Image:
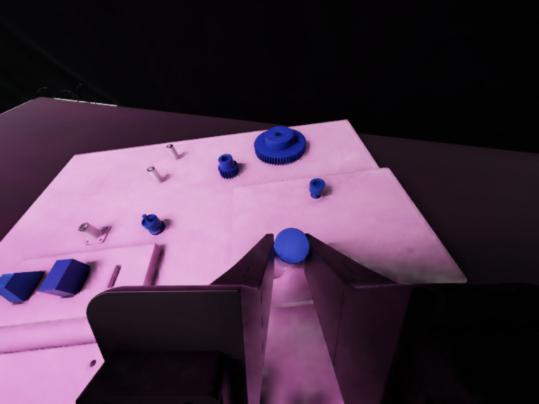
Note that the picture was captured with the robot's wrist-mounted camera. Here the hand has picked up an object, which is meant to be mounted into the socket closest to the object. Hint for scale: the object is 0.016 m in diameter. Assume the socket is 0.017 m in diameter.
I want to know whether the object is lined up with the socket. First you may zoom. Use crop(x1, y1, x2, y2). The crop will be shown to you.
crop(210, 180, 340, 310)
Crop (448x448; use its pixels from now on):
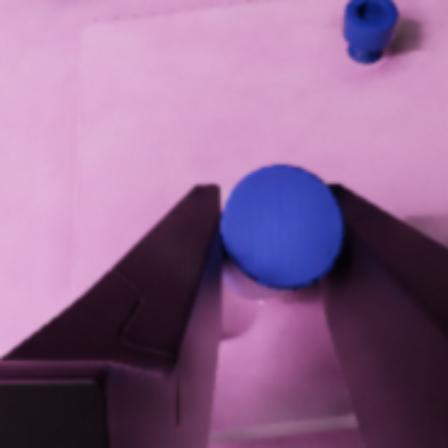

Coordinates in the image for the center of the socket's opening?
(219, 296)

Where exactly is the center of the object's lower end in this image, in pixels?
(256, 258)

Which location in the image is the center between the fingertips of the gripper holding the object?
(260, 214)

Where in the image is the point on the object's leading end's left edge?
(216, 263)

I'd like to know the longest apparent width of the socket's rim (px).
85 px

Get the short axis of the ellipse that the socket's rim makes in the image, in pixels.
83 px

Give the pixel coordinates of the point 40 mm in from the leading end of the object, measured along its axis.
(276, 233)

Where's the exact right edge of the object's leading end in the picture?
(295, 253)

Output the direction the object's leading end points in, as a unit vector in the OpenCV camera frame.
[0.00, 0.35, 0.94]

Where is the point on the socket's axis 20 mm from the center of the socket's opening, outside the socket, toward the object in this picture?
(212, 258)

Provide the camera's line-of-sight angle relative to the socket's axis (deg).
19°

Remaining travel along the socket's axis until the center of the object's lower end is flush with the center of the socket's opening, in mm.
6.4 mm

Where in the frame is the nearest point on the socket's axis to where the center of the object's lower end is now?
(217, 285)

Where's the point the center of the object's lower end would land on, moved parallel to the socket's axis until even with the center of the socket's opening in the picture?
(256, 269)

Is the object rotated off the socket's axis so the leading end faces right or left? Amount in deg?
left, 3°

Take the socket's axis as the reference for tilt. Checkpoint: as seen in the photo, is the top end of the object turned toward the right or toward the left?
right

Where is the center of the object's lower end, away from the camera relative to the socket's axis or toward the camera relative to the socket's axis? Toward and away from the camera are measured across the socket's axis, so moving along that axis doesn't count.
away

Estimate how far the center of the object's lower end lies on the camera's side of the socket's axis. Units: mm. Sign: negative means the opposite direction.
-4.4

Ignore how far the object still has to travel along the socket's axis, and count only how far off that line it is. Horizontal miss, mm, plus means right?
8.3 mm

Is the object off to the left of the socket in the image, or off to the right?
It's off to the right.

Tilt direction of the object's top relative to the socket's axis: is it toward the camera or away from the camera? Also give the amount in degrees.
toward, 17°

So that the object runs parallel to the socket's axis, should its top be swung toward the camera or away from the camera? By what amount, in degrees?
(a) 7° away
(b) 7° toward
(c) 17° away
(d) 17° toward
c

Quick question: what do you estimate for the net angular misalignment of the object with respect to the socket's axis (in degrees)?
17°
